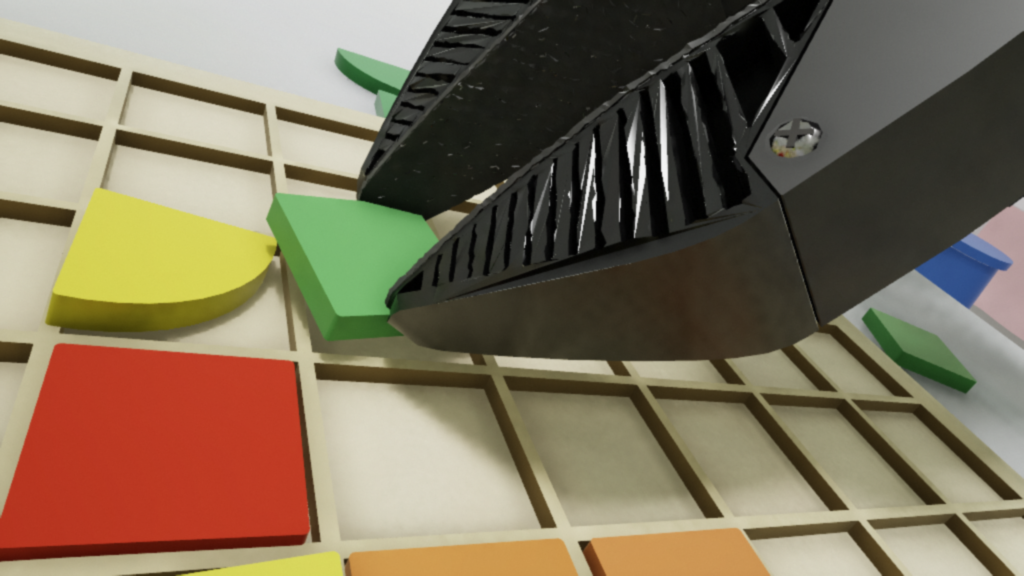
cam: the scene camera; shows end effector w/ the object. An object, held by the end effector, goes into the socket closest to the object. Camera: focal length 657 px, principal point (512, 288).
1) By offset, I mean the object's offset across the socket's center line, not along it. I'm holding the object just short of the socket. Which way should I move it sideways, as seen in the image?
Right.
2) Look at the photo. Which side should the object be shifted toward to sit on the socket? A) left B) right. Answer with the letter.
B
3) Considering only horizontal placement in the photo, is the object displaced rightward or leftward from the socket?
It's displaced leftward.
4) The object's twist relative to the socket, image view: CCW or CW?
CCW
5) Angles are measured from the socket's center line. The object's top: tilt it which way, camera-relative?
Away from the camera.
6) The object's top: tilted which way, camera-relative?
Toward the camera.
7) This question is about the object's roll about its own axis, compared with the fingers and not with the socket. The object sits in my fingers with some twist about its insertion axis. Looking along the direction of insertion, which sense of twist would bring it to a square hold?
Clockwise
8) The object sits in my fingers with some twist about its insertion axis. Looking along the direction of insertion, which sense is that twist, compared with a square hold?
Counterclockwise
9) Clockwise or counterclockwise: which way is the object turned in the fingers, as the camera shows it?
counterclockwise
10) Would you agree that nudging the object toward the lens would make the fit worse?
Yes
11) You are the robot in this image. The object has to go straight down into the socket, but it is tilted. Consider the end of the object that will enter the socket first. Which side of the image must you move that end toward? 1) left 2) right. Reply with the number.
2
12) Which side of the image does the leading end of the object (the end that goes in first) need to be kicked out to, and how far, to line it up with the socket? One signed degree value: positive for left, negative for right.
-7°
